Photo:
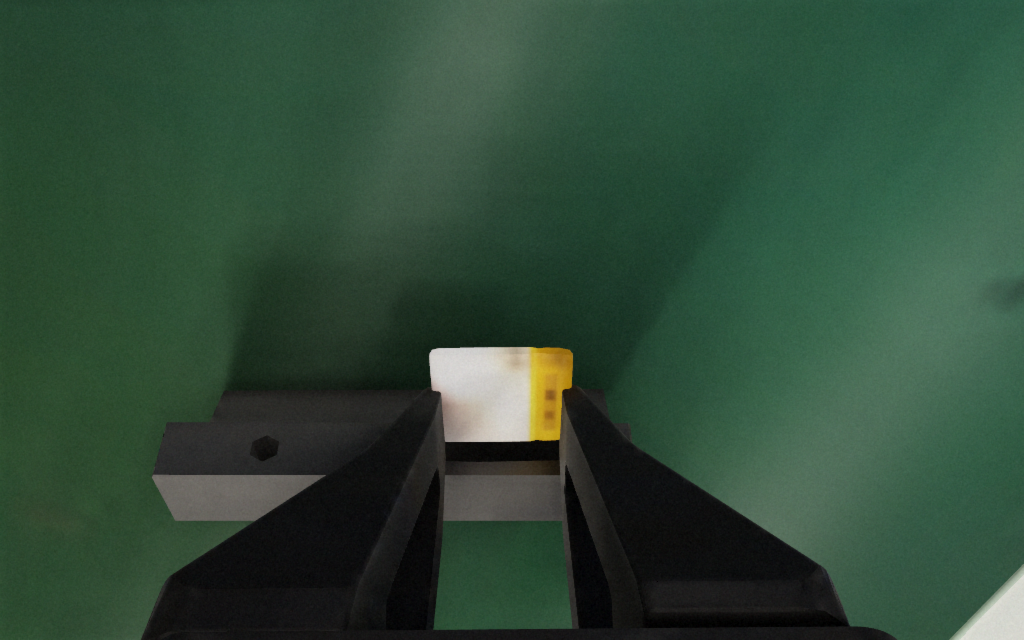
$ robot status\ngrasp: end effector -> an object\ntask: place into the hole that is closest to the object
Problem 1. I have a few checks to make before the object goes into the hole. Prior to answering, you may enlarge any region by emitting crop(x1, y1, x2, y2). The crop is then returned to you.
crop(390, 310, 640, 560)
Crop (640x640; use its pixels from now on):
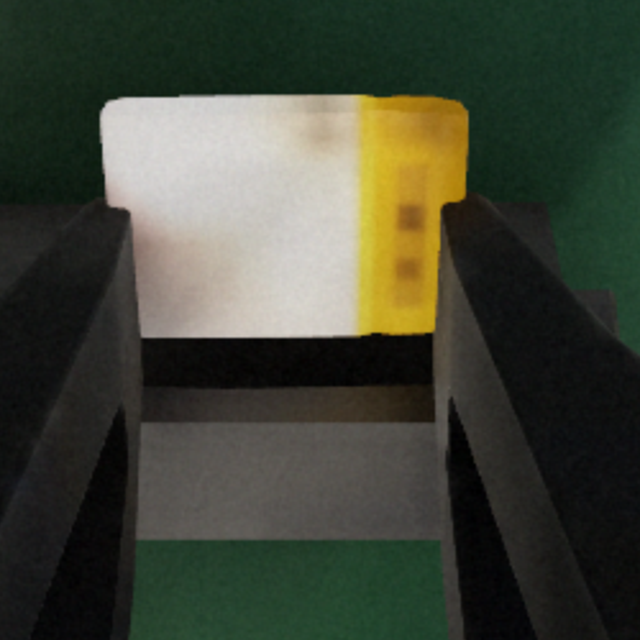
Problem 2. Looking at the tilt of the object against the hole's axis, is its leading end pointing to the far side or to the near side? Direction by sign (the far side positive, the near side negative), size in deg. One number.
-8
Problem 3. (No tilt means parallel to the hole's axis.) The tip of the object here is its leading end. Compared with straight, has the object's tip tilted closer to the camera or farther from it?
Closer to the camera.
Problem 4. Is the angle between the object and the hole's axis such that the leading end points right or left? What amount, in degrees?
Right, 1°
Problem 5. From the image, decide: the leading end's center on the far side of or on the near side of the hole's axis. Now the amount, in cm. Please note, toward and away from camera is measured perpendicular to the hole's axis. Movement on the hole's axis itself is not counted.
Far side, 0.03 cm
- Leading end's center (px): (288, 329)
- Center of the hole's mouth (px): (281, 355)
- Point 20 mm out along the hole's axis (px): (284, 189)
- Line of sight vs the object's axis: 41°
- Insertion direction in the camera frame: [-0.02, 0.64, 0.76]
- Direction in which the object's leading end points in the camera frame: [0.01, 0.75, 0.67]
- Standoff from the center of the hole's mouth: 0.30 cm
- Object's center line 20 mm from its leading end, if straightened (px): (291, 158)
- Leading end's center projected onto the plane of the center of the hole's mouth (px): (287, 352)
